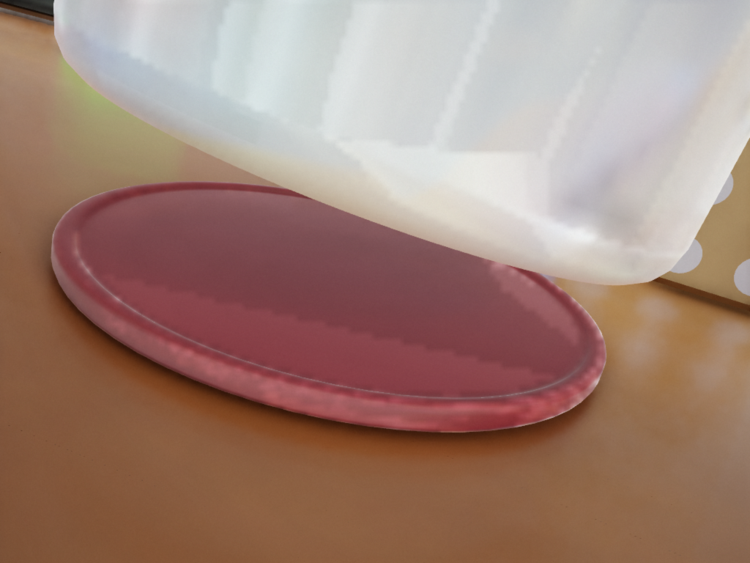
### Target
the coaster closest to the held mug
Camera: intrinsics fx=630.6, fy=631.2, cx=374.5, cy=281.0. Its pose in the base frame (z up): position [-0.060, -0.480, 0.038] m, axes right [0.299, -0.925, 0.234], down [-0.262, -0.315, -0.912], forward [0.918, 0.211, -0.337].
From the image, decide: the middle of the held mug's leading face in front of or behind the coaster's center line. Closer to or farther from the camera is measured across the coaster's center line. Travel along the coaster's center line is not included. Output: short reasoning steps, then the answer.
Bottom at (371, 162), coaster at (345, 259)
Gap along the axis ≈ 18.3 mm
Pushed straight on, it lands at (345, 272)
Its miss has a component of 13.2 px toward the viewer
Scale that way ≈ 1.95 px/mm
Offset = 13.2 / 1.95 = 6.8 mm
Answer: In front
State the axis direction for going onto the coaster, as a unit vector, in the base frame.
[0.00, 0.00, -1.00]
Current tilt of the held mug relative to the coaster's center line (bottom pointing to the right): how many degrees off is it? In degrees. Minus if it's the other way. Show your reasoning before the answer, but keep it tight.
Bottom at (371, 162)
20 mm back along its center line: (420, 29)
If it were straight, that would be at (404, 23)
The difference has a component of 16.8 px to the right
At about 7.06 px/mm, that's 16.8 / 7.06 = 2.4 mm
Its top leans asin(2.4 / 20) = 7° that way, so its bottom points to the left
Answer: -7
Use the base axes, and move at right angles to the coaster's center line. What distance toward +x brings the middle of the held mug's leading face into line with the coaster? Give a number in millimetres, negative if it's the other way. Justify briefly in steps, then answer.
Move to the right ≈ -0.5 mm, along [0.28, -0.96, 0.00]
Move away from the viewer ≈ 6.8 mm, along [0.96, 0.28, 0.00]
x: -0.5 × 0.28 + 6.8 × 0.96 = 6.4 mm
Answer: 6.4
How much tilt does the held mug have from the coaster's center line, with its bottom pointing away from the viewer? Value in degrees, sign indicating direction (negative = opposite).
-2
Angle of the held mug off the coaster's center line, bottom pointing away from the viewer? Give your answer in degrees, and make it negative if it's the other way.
-2
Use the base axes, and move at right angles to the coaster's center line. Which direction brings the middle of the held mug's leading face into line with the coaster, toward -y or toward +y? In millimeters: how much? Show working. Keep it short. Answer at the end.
Move to the right ≈ -0.5 mm, along [0.28, -0.96, 0.00]
Move away from the viewer ≈ 6.8 mm, along [0.96, 0.28, 0.00]
y: -0.5 × -0.96 + 6.8 × 0.28 = 2.4 mm
Answer: +y, 2.4 mm
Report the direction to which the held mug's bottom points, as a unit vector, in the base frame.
[-0.07, 0.10, -0.99]
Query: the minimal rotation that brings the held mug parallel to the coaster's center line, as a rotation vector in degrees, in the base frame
[-6, -4, 0]
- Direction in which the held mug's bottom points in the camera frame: [-0.35, 0.89, 0.30]
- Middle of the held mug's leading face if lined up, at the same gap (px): (370, 154)
